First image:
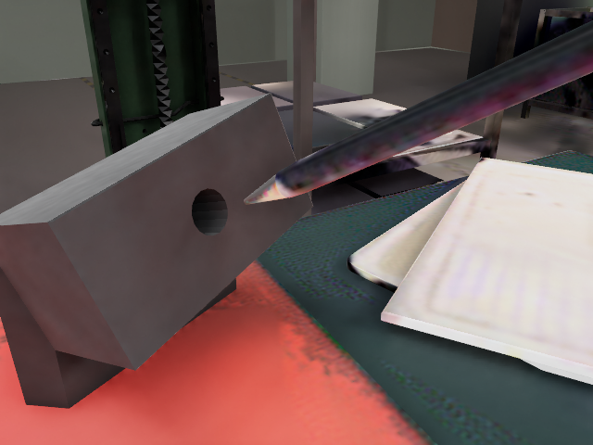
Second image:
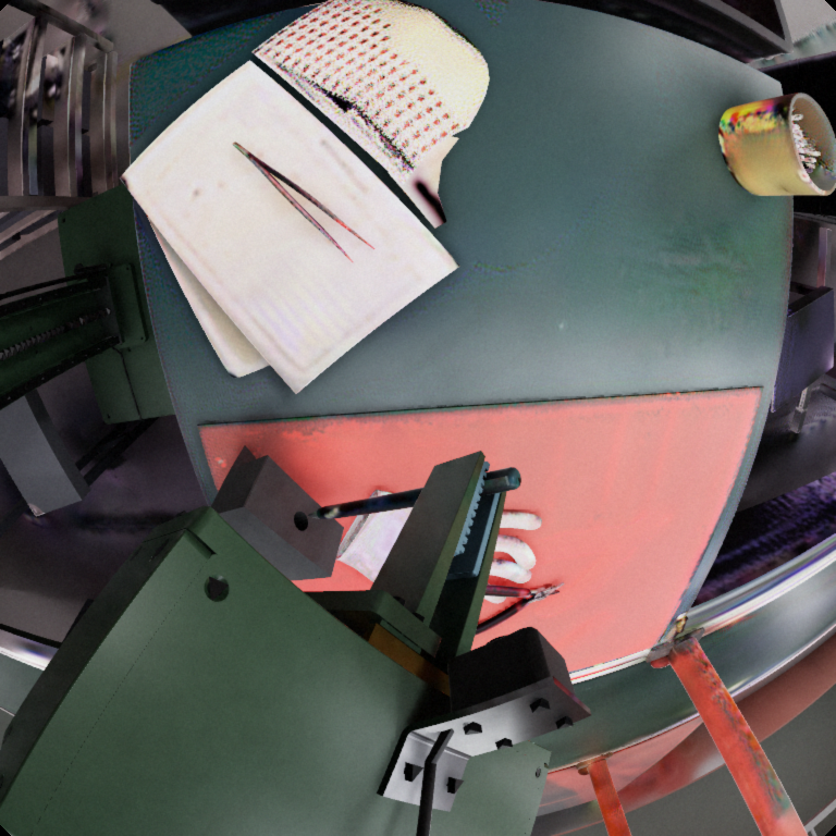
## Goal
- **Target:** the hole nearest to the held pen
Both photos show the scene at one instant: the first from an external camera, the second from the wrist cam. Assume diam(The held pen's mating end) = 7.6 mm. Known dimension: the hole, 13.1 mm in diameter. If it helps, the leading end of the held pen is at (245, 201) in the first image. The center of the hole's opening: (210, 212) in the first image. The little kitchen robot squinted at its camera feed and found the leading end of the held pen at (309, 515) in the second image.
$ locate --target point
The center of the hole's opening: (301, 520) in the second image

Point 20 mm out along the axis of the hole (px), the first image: (263, 208)
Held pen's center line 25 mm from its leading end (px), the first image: (319, 168)
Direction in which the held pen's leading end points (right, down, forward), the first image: [-0.76, 0.29, 0.59]
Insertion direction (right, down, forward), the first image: [-0.77, 0.03, 0.64]
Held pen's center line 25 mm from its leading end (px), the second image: (332, 511)
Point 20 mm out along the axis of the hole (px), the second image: (324, 515)
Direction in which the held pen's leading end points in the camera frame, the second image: [-0.74, 0.26, 0.62]
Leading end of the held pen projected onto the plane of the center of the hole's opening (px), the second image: (297, 518)
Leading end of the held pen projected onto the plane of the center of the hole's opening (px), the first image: (218, 204)
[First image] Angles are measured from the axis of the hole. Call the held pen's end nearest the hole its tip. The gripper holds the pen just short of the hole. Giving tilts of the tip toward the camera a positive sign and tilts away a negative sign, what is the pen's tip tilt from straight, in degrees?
+3°
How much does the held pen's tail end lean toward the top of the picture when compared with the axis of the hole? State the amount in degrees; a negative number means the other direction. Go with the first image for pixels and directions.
15
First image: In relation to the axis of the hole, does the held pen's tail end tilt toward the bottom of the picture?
No
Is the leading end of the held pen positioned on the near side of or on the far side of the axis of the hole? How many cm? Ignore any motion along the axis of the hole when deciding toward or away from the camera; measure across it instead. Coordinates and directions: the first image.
0.3 cm to the far side
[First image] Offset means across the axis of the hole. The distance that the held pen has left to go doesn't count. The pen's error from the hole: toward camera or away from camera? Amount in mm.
Away from camera, 3 mm.
